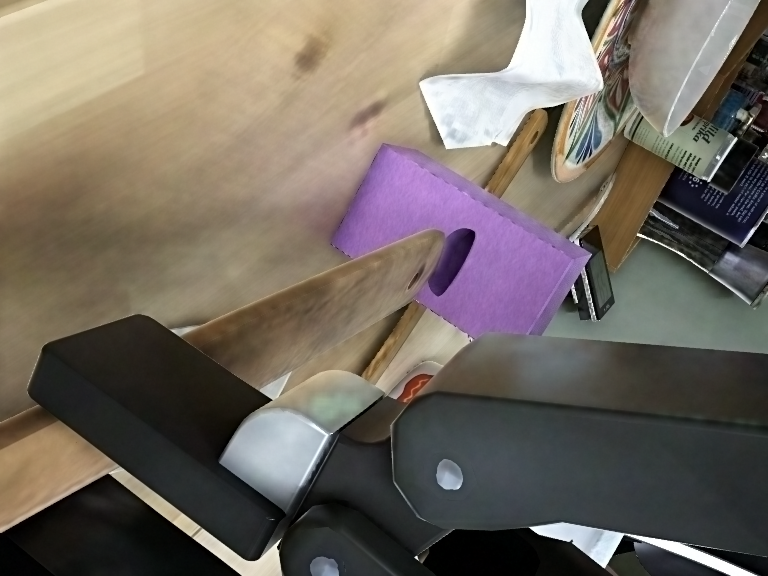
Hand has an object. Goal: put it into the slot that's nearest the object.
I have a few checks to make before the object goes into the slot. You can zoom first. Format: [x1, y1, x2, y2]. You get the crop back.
[210, 50, 530, 370]
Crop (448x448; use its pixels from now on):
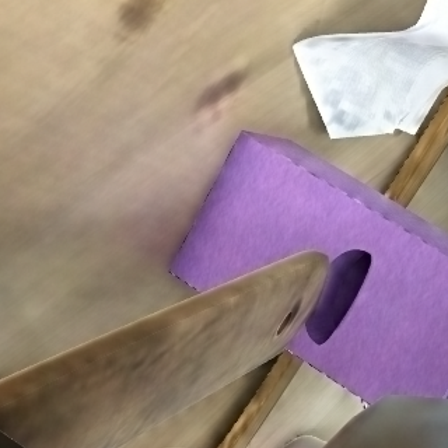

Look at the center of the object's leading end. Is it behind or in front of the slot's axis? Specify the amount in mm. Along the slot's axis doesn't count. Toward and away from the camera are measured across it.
in front, 7.5 mm

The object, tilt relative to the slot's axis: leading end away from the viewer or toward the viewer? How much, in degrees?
away, 2°

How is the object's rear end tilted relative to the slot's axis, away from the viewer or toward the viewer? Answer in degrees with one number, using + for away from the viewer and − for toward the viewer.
-2

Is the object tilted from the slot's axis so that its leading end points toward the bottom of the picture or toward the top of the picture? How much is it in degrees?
up, 5°

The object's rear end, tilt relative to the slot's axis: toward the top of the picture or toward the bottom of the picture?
down

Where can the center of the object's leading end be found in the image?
(298, 295)

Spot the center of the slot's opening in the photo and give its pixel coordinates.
(334, 293)

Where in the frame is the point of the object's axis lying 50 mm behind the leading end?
(221, 331)

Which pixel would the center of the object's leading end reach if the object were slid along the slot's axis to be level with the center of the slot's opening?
(359, 285)
